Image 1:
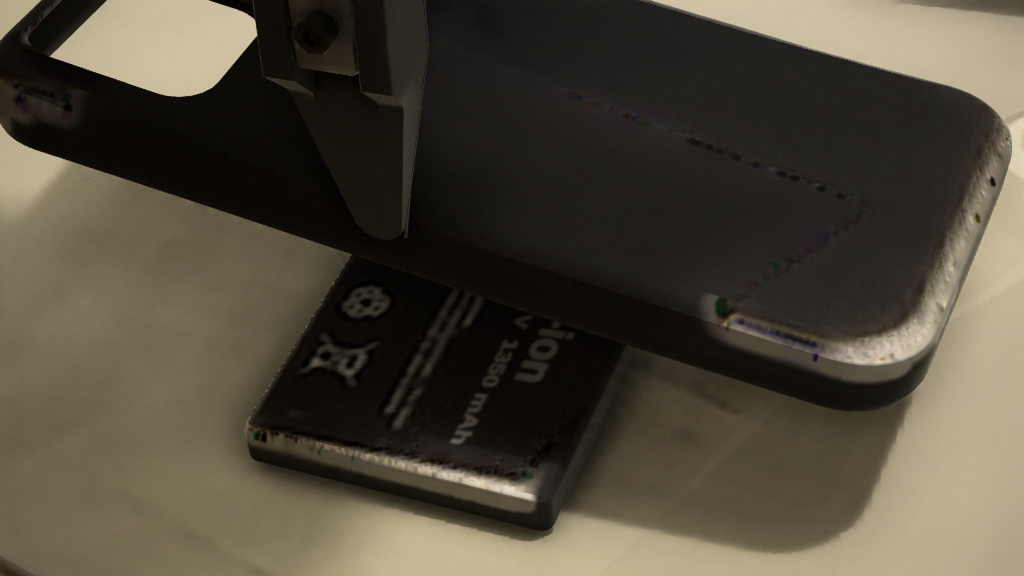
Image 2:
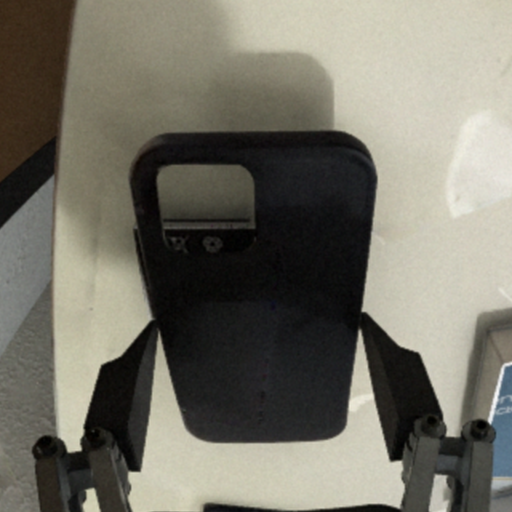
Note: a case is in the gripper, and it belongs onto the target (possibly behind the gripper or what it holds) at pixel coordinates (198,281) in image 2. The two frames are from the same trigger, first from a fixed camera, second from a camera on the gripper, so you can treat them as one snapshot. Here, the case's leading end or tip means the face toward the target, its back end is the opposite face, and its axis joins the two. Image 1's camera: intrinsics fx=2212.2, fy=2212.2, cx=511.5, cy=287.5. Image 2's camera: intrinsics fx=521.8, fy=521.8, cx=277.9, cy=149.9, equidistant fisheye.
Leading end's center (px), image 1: (499, 146)
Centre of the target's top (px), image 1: (450, 354)
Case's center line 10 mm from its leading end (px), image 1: (504, 98)
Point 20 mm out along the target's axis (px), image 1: (439, 264)
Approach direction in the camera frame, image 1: [0.07, 0.74, 0.67]
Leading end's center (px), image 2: (259, 316)
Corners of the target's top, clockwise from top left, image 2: (129, 225), (257, 226), (262, 330), (148, 327)
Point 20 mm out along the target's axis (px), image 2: (190, 310)
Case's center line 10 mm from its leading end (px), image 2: (260, 335)
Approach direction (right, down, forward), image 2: [0.02, -0.35, 0.94]
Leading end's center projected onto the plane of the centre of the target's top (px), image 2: (262, 282)
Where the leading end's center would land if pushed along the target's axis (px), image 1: (508, 250)
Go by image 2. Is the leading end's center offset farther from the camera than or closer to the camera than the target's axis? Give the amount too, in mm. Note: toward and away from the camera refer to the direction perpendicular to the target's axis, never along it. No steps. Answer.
Closer, 5.6 mm
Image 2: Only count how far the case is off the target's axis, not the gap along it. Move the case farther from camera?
Yes
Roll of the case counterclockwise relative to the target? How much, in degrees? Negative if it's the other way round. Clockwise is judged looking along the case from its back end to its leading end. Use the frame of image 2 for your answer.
-0.2
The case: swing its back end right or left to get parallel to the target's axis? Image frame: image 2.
Left
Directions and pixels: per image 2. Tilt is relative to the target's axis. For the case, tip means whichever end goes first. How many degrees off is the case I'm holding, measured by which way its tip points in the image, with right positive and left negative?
-4.9°
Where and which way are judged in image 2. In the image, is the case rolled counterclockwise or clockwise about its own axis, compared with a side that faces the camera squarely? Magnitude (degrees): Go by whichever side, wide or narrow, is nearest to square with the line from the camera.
Counterclockwise, 1.5°
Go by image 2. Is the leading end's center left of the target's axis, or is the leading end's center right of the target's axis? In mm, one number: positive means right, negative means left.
26.3
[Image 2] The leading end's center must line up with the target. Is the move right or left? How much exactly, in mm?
Left, 26.3 mm
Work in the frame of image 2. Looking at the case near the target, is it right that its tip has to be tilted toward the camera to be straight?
No
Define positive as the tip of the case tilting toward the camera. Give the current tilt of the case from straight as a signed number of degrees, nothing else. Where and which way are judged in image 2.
7.4
